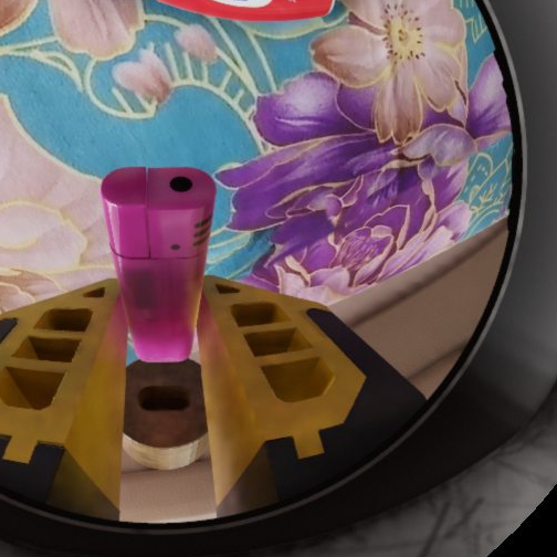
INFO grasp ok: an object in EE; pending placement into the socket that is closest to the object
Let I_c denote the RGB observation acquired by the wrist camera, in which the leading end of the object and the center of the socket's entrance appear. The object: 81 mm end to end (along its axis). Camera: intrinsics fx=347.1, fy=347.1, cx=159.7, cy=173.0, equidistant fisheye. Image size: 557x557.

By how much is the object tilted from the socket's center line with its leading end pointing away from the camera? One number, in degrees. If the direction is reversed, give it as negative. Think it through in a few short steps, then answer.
If it were straight, the object would be seen about 33° from end-on
It's seen about 19° from end-on
Its back end leans 33 - 19 = 14° towards the camera, so its leading end points away from the camera
Answer: 14
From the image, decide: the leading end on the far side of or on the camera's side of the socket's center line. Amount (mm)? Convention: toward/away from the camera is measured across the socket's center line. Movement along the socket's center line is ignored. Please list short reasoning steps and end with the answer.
Leading end at (163, 349), socket at (164, 397)
Gap along the axis ≈ 20.7 mm
Pushed straight in, it lands at (164, 376)
Its miss has a component of 21.3 px away from the camera
Scale that way ≈ 2.16 px/mm
Offset = 21.3 / 2.16 = 9.9 mm
Answer: 9.9 mm to the far side
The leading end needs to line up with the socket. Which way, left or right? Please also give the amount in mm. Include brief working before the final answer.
Leading end at (163, 349), socket at (164, 397)
Gap along the axis ≈ 20.7 mm
Pushed straight in, it lands at (164, 376)
Its miss has a component of 1.0 px right
Scale that way ≈ 2.59 px/mm
Offset = 1.0 / 2.59 = 0.4 mm
Answer: 0.4 mm left
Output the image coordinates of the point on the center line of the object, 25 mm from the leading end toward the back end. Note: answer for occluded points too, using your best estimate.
(162, 321)
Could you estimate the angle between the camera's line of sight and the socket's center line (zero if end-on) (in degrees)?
25
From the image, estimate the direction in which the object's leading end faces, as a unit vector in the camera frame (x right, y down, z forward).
[0.02, 0.75, 0.66]
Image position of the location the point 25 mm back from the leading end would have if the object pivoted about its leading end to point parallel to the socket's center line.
(161, 304)
